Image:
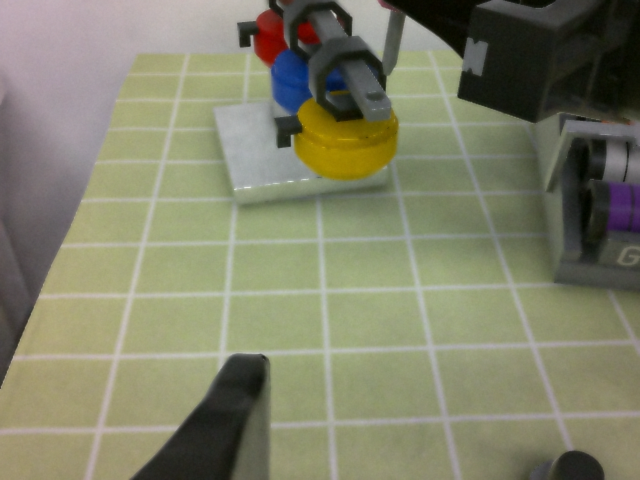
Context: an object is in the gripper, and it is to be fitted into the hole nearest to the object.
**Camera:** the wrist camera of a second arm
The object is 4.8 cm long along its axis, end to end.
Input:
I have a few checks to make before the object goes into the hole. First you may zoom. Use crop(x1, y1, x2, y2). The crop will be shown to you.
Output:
crop(300, 0, 430, 130)
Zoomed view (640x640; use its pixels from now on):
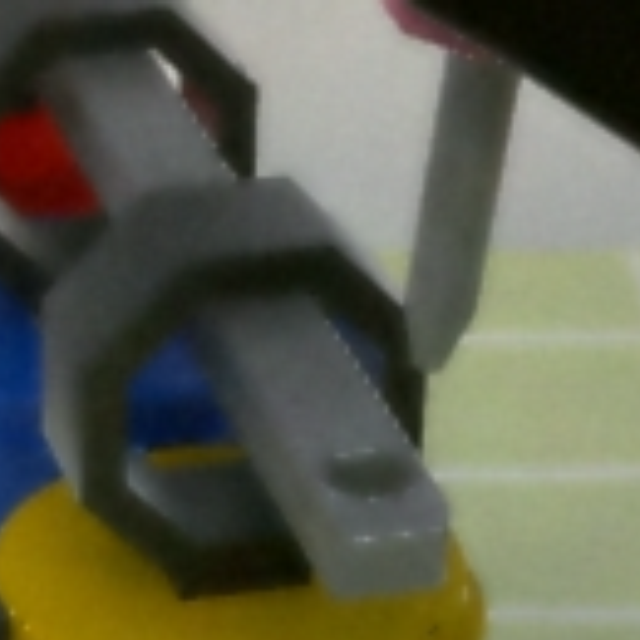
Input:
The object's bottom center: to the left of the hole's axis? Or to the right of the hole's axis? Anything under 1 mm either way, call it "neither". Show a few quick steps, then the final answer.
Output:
Bottom at (428, 369), hole at (369, 471)
Gap along the axis ≈ 9.1 mm
Pushed straight in, it lands at (420, 481)
Its miss has a component of 51.8 px right
Scale that way ≈ 13.41 px/mm
Offset = 51.8 / 13.41 = 3.9 mm
Answer: Right
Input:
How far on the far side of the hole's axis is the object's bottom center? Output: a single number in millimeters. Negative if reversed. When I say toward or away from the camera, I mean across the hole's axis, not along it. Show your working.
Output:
Bottom at (428, 369), hole at (369, 471)
Gap along the axis ≈ 9.1 mm
Pushed straight in, it lands at (420, 481)
Its miss has a component of 7.4 px to the near side
Scale that way ≈ 6.46 px/mm
Offset = 7.4 / 6.46 = 1.1 mm
Answer: -1.1
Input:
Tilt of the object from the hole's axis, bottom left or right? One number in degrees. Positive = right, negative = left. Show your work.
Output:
Bottom at (428, 369)
20 mm back along its center line: (476, 104)
If it were straight, that would be at (446, 104)
The difference has a component of 30.3 px right
At about 14.48 px/mm, that's 30.3 / 14.48 = 2.1 mm
Its top leans asin(2.1 / 20) = 6° that way, so its bottom points left
Answer: -6
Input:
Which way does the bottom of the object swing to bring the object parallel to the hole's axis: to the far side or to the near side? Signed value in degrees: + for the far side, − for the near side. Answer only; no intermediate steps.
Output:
1
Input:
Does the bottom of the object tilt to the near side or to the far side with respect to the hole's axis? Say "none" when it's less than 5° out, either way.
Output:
none
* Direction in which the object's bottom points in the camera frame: [-0.11, 0.77, 0.63]
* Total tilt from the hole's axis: 6°
